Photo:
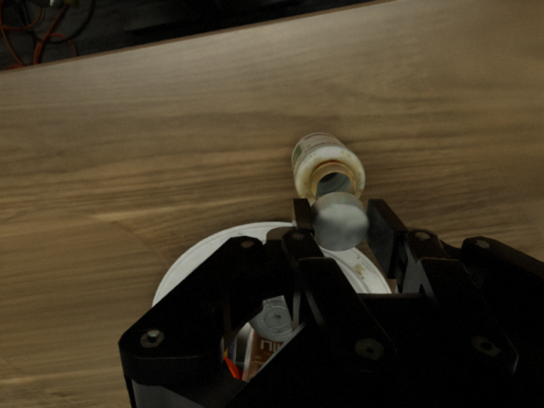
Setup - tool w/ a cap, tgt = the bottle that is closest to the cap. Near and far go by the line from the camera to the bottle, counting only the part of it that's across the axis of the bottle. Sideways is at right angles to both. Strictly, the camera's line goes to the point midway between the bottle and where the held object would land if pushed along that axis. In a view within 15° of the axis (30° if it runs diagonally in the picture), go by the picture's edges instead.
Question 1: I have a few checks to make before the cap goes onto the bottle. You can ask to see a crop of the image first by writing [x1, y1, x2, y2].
[280, 170, 390, 280]
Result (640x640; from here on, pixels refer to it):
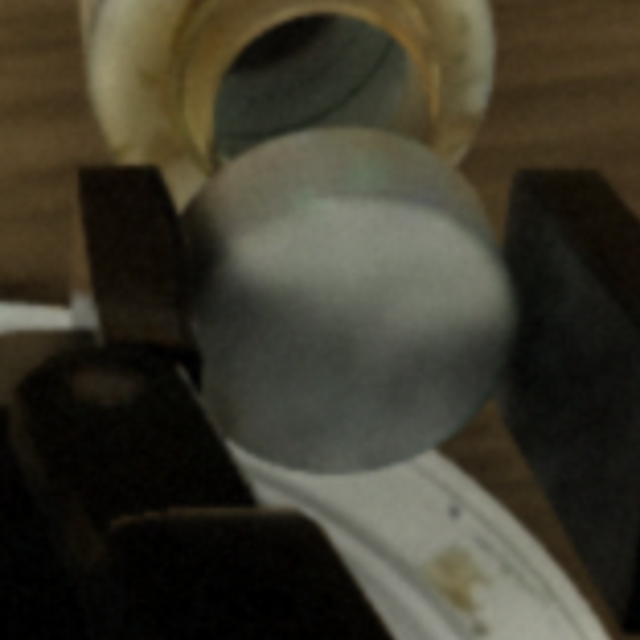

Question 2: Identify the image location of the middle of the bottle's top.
[320, 119]

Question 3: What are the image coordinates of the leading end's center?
[324, 270]

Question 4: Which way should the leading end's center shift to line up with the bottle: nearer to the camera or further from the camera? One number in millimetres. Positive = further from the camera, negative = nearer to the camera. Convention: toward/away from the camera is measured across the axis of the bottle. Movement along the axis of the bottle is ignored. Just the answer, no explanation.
-5

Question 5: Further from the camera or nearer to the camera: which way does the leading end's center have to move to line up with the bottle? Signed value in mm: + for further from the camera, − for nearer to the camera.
-5

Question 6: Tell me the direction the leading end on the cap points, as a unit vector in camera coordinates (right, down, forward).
[-0.02, -0.48, 0.87]

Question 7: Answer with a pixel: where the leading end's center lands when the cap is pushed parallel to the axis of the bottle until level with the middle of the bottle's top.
[290, 189]

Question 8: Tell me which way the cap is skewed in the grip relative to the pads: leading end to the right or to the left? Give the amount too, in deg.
left, 1°

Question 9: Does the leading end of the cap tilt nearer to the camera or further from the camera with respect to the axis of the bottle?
nearer

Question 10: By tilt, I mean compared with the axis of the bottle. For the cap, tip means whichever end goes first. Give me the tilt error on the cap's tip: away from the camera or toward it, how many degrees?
Toward the camera, 11°
